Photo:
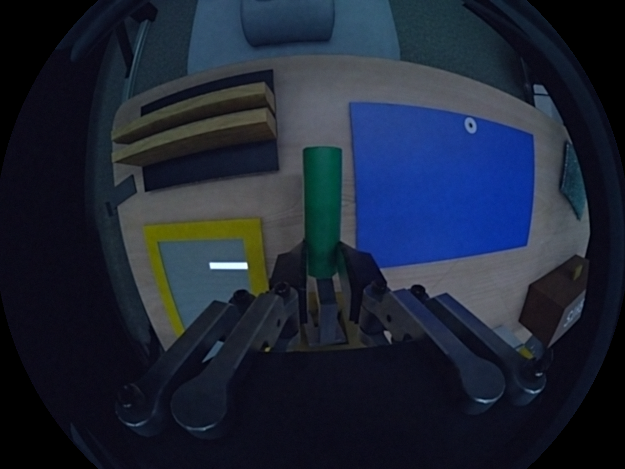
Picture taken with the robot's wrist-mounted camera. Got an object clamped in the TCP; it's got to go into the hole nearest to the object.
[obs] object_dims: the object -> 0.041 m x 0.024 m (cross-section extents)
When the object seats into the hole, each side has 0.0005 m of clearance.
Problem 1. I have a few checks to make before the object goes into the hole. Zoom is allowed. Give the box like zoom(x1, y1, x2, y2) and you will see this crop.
zoom(170, 70, 510, 410)
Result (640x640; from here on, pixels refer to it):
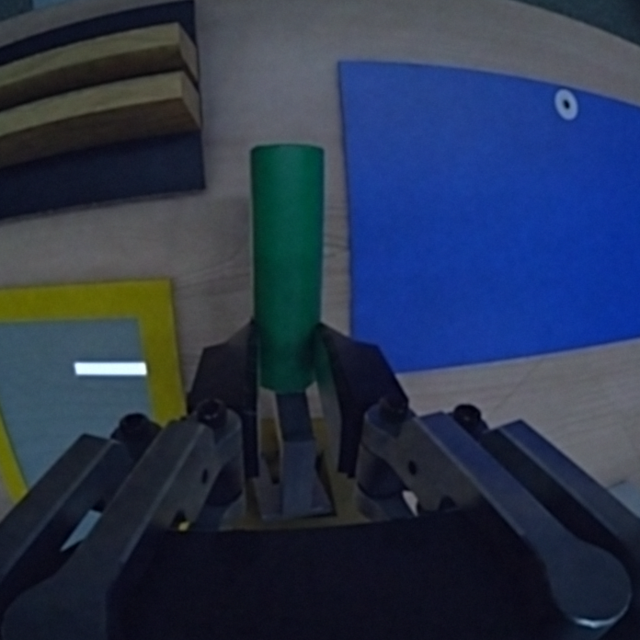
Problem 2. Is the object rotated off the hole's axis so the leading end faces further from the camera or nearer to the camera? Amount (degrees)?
Further, 2 deg
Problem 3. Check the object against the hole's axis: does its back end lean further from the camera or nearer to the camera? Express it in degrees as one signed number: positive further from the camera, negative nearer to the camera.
-2
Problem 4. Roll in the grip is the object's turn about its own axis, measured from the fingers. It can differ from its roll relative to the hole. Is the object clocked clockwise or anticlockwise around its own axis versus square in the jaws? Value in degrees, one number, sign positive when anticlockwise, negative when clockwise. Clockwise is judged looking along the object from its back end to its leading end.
+10
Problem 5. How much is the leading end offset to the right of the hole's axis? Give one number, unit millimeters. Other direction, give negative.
-5.1
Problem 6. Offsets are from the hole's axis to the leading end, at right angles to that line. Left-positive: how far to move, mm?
-5.1 mm
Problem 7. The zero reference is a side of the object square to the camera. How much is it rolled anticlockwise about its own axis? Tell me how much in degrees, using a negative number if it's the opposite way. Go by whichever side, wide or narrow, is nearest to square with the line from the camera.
+13
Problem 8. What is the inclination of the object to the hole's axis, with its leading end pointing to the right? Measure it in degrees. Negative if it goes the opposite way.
0
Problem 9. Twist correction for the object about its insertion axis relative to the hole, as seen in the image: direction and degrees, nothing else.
clockwise 10°
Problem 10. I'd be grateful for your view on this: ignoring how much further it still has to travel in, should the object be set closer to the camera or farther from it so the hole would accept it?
farther
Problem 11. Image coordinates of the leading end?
(283, 480)
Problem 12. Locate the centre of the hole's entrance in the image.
(297, 480)
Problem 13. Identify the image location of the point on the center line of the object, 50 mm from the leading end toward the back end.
(285, 360)
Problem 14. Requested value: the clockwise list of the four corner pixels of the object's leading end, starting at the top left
(244, 451), (301, 444), (330, 512), (261, 523)
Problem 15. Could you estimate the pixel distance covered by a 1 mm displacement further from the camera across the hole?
1.6
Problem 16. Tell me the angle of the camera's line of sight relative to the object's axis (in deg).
48 deg
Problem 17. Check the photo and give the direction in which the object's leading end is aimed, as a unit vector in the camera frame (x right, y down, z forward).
[0.00, 0.95, 0.31]
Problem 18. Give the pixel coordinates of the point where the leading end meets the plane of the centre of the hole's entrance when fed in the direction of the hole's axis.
(283, 484)
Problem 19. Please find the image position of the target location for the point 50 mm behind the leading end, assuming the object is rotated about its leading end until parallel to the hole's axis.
(286, 358)
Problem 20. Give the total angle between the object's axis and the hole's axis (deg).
2 deg
